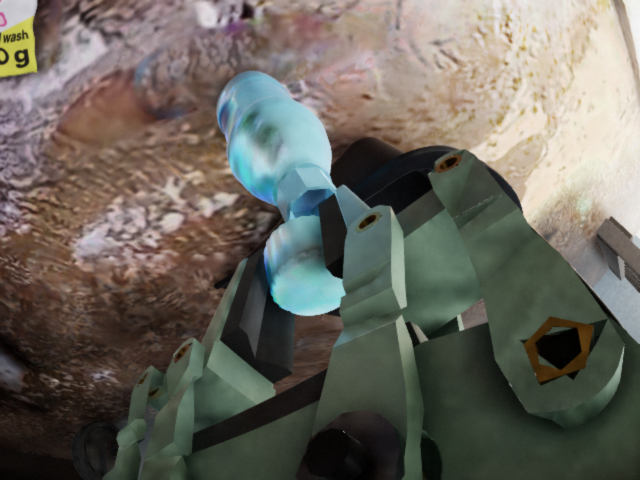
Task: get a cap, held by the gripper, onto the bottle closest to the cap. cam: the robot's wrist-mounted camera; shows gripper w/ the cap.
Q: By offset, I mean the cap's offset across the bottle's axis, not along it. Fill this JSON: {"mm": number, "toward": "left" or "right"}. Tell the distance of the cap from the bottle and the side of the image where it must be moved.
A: {"mm": 10.4, "toward": "right"}
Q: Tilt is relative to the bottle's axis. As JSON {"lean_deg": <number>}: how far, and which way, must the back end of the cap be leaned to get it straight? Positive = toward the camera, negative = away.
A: {"lean_deg": -7}
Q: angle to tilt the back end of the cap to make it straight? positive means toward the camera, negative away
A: -7°
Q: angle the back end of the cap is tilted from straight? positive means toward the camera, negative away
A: +7°
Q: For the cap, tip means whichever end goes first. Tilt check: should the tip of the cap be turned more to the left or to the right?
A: left
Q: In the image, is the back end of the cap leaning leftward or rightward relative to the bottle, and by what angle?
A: Leftward, 5°
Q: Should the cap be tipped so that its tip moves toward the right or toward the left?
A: Its tip should move toward the left.
